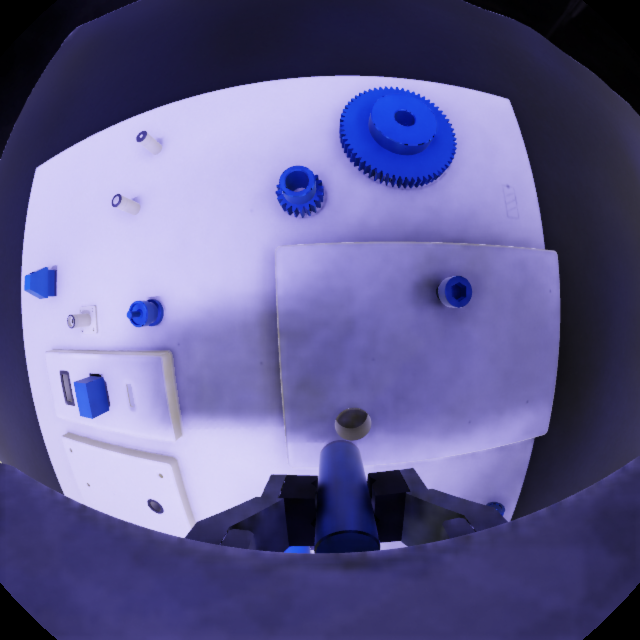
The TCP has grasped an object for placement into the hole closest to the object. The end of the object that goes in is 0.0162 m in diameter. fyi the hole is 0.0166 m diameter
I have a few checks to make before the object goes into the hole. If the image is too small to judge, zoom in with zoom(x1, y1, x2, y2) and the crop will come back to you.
zoom(230, 370, 490, 630)
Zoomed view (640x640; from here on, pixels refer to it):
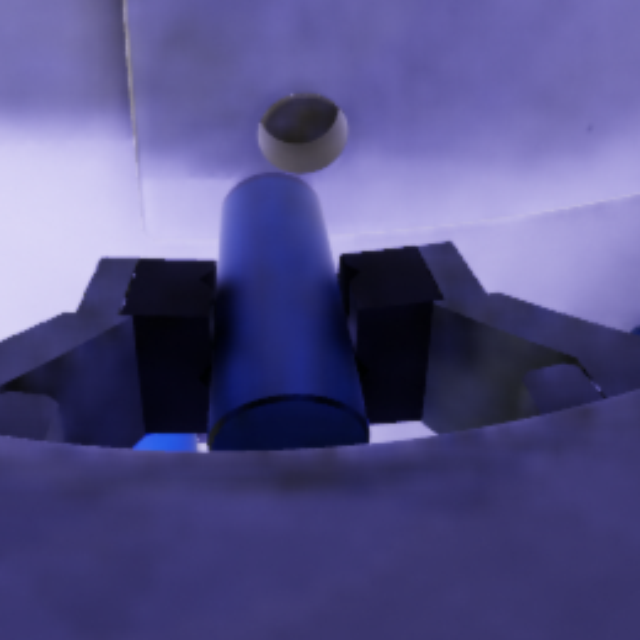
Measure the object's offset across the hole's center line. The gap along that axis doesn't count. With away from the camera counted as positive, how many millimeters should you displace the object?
-3.2 mm
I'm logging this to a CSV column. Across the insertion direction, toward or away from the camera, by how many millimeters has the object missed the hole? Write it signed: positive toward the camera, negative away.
-3.2
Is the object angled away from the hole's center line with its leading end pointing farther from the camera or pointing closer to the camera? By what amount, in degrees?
0 deg
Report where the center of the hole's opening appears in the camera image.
(303, 134)
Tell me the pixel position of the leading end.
(271, 214)
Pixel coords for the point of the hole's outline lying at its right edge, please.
(348, 128)
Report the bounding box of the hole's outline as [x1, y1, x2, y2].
[258, 94, 347, 173]
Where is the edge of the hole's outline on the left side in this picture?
(258, 140)
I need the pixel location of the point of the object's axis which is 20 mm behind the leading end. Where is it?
(276, 286)
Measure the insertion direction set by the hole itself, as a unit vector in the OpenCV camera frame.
[0.04, -0.06, 1.00]
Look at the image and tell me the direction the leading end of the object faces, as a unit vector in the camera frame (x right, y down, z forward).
[0.03, -0.05, 1.00]
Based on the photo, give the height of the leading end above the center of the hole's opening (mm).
22.6
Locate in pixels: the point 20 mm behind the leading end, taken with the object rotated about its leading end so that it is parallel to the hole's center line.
(275, 287)
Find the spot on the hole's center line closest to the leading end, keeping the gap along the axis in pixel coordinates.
(313, 192)
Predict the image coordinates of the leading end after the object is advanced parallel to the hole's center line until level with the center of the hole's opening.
(267, 154)
